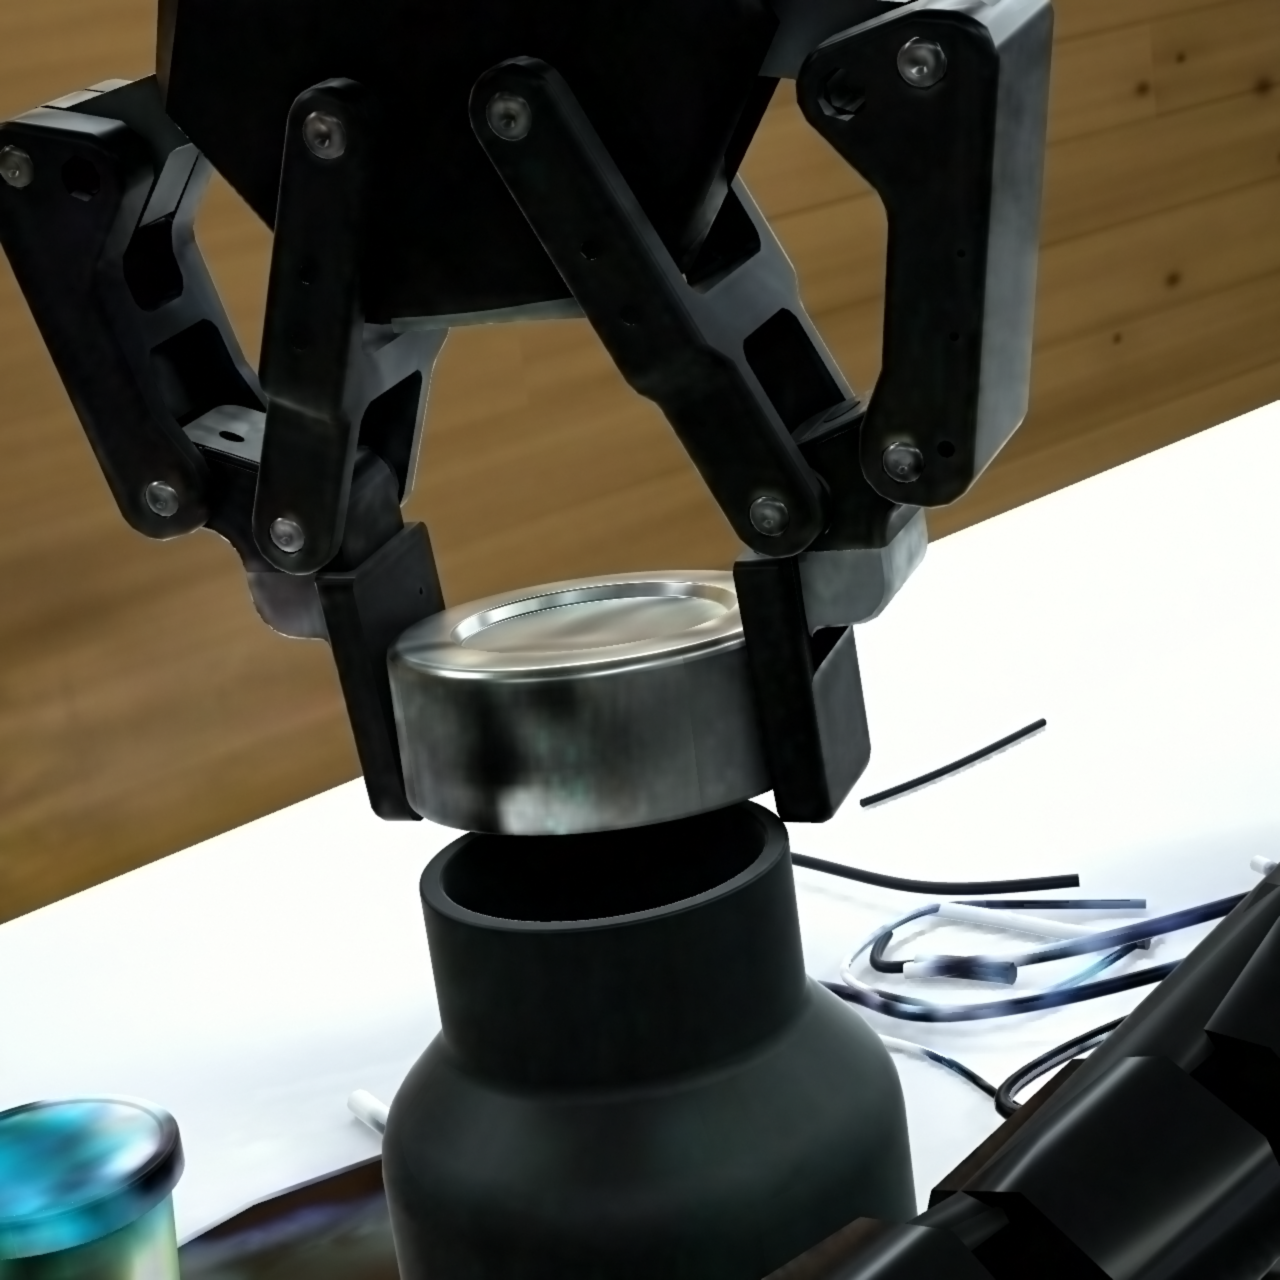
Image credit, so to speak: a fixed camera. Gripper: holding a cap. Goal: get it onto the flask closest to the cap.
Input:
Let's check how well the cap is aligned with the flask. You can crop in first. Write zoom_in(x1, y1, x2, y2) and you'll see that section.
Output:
zoom_in(300, 450, 1080, 1230)
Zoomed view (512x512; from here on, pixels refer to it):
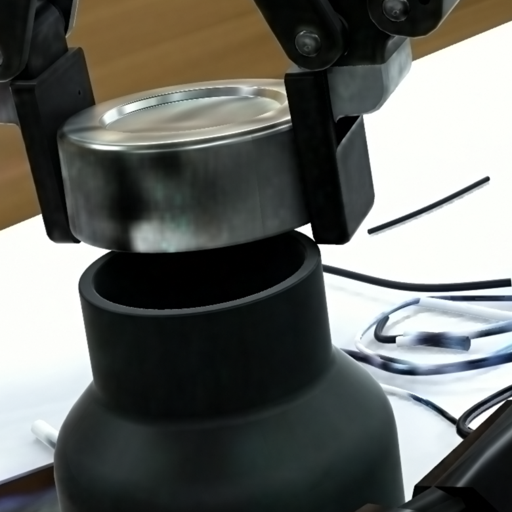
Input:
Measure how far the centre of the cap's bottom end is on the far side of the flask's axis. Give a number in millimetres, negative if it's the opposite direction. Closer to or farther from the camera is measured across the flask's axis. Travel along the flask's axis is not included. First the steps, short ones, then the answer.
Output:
Leading end at (205, 210), flask at (198, 265)
Gap along the axis ≈ 5.0 mm
Pushed straight on, it lands at (209, 233)
Its miss has a component of 30.2 px away from the camera
Scale that way ≈ 1.71 px/mm
Offset = 30.2 / 1.71 = 17.7 mm
Answer: 17.7
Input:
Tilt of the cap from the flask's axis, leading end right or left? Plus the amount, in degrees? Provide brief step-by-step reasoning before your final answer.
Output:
Leading end at (205, 210)
20 mm back along its center line: (193, 117)
If it were straight, that would be at (192, 119)
The difference has a component of 0.9 px right
At about 4.88 px/mm, that's 0.9 / 4.88 = 0.2 mm
Its upper end leans asin(0.2 / 20) = 1° that way, so its leading end points left
Answer: Left, 1°
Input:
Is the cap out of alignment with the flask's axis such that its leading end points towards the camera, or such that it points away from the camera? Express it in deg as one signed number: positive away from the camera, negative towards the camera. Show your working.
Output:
If it were straight, the cap would be seen about 71° from end-on
It's seen about 74° from end-on
Its upper end leans 74 - 71 = 3° away from the camera, so its leading end points towards the camera
Answer: -3
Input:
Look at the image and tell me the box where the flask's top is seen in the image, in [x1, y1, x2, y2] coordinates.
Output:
[77, 221, 320, 315]
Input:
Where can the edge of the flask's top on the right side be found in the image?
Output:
(320, 247)
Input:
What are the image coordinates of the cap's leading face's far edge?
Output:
(200, 177)
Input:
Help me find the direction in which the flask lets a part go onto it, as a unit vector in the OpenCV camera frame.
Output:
[0.13, 0.95, 0.28]
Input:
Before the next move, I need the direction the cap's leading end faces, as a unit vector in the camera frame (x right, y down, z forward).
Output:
[0.12, 0.97, 0.22]
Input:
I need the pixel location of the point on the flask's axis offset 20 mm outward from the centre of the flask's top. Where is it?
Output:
(185, 170)
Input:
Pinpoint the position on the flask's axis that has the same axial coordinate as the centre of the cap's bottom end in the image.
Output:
(195, 241)
